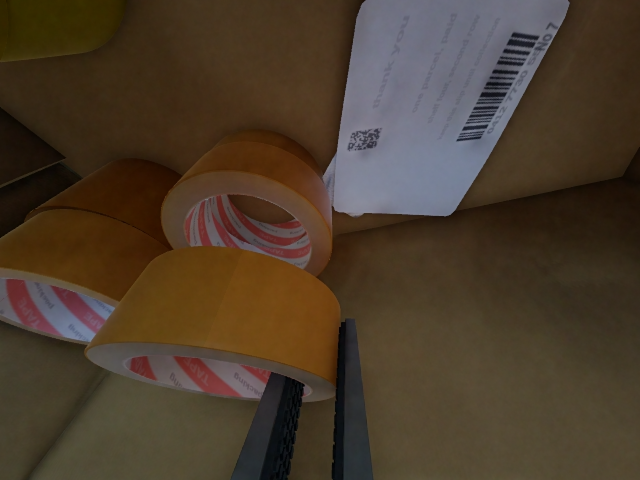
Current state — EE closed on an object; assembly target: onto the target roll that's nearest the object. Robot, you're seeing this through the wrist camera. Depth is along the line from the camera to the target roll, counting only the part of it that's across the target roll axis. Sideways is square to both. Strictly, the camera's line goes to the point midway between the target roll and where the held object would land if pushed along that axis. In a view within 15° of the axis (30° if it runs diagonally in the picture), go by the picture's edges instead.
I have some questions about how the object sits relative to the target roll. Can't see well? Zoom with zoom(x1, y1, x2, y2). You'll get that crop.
zoom(80, 110, 410, 440)
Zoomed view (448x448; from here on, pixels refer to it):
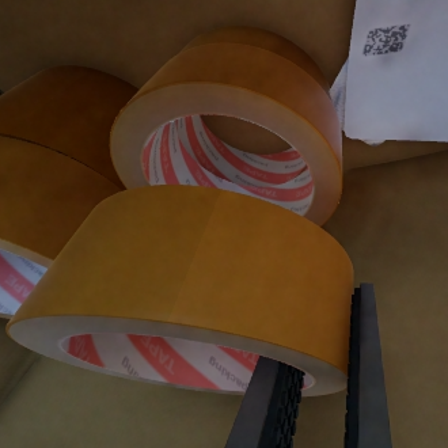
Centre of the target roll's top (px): (231, 185)
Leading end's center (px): (228, 267)
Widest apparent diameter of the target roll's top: 240 px
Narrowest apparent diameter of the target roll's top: 157 px
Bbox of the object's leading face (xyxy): [88, 183, 353, 312]
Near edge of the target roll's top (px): (257, 91)
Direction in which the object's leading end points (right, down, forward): [0.07, -0.73, 0.68]
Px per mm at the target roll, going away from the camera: 1.5
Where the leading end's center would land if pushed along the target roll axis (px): (246, 201)
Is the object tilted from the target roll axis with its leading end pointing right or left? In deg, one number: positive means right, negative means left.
1
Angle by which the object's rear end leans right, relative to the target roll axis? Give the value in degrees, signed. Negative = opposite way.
-1
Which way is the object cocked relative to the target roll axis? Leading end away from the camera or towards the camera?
Towards
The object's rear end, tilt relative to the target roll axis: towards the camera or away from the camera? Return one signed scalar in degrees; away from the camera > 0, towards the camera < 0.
4
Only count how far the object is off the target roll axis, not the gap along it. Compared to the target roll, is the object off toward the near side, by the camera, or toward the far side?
Toward the far side, 8.5 mm.
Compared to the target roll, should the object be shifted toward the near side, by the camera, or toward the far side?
Toward the near side, 8.5 mm.
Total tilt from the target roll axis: 4°
